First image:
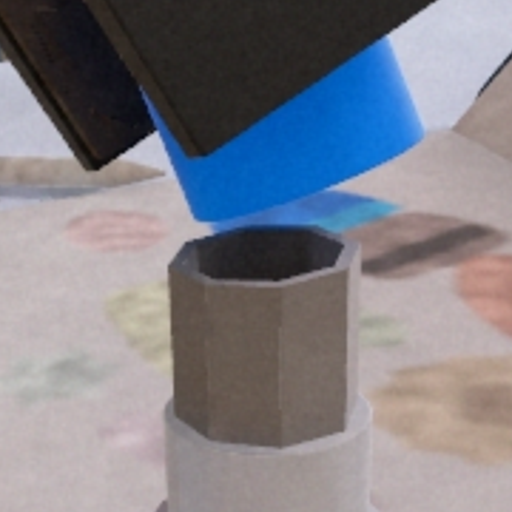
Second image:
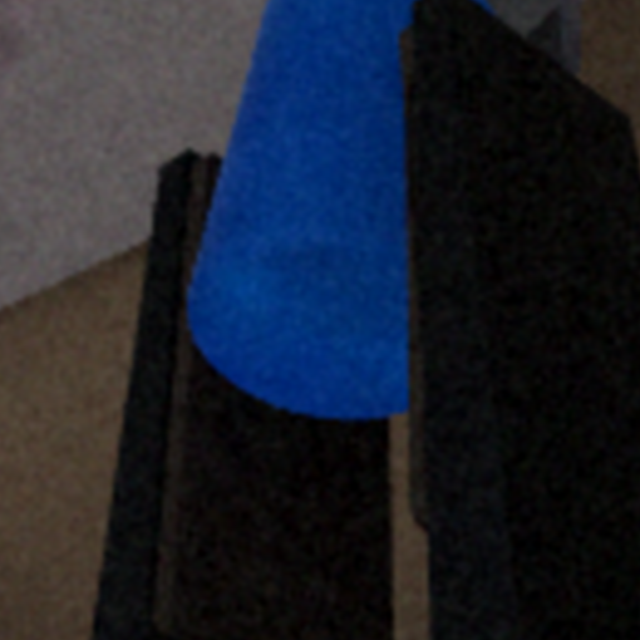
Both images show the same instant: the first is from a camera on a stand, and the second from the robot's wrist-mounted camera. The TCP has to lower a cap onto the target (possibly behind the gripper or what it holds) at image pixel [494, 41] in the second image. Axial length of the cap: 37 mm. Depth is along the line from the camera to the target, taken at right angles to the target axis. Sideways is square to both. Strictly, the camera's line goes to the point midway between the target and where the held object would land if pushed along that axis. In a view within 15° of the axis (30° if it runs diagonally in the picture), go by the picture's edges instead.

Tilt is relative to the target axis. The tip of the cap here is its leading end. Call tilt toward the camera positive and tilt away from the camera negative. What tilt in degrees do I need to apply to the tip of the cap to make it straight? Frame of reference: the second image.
-20°

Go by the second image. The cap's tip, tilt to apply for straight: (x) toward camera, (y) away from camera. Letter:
y

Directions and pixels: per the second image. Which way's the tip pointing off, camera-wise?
Toward the camera.

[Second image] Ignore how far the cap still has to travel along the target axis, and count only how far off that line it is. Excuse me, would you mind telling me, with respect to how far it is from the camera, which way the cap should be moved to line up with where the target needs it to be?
Farther from the camera

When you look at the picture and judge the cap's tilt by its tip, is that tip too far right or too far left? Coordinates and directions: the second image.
The tip is too far right.

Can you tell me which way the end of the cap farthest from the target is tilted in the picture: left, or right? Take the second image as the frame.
Left

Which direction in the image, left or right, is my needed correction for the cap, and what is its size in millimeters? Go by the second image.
Right, 11.3 mm
